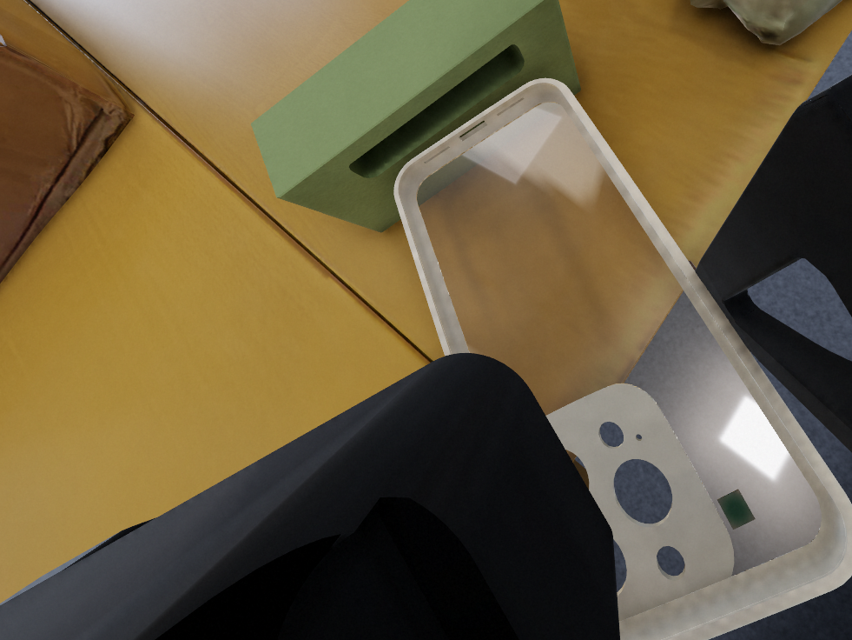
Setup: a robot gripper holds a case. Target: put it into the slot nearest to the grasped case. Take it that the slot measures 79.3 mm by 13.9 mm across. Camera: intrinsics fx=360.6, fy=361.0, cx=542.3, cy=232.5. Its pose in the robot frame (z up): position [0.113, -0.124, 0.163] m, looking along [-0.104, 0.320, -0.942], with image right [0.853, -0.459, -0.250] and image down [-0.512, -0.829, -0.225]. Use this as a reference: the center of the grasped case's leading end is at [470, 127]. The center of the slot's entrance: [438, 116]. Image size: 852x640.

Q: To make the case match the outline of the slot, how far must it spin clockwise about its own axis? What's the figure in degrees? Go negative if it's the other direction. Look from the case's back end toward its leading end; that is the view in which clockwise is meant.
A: +1
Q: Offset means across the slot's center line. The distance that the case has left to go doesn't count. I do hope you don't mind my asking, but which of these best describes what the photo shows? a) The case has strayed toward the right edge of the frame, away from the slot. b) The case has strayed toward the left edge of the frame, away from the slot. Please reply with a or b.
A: a
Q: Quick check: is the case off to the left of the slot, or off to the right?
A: It's off to the right.
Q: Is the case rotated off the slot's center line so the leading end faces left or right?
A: right
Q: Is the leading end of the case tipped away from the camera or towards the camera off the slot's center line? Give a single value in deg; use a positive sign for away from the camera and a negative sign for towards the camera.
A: +5
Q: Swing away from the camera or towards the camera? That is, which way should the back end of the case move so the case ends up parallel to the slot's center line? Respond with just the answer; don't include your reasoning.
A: away
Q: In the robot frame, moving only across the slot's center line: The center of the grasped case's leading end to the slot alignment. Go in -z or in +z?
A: +z
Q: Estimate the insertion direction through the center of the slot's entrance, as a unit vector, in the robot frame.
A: [-0.06, 1.00, 0.00]
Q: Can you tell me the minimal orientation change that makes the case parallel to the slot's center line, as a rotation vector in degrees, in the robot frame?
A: [5, 0, 4]
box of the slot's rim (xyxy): [345, 41, 527, 181]
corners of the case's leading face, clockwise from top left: [398, 164], [534, 73], [542, 90], [414, 174]
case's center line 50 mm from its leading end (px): [523, 234]
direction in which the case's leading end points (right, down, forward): [-0.42, -0.81, 0.40]
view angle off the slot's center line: 48°
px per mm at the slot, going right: 2.6
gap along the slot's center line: 12 mm
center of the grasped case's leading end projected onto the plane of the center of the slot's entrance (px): [457, 105]
